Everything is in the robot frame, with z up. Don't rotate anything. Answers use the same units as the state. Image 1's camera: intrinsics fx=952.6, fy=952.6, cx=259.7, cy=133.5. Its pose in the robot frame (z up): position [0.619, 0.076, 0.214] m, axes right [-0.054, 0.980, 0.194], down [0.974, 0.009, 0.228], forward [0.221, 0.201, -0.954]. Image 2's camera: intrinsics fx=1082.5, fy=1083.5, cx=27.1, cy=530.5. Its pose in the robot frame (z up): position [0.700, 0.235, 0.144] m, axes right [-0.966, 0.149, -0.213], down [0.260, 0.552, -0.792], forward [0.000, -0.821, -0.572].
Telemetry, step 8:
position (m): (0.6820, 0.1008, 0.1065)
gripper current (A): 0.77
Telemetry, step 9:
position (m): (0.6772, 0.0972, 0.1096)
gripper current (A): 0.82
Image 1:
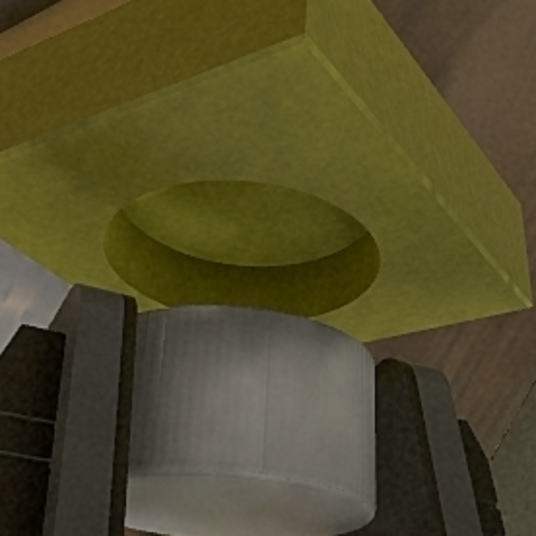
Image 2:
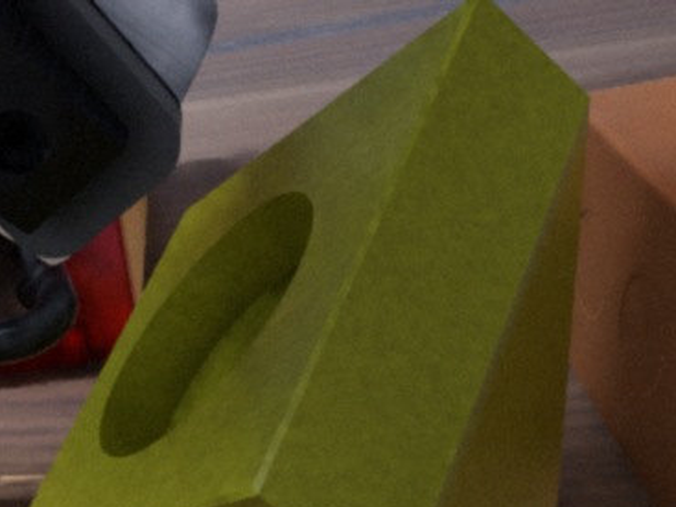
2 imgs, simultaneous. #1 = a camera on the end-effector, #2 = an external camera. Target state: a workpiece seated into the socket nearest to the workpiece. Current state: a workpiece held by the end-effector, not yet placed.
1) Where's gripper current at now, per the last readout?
0.82 A

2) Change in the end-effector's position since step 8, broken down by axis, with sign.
(-0.0048, -0.0036, 0.0031)

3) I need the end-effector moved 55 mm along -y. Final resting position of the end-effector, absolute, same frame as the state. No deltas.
(0.6772, 0.0422, 0.1096)
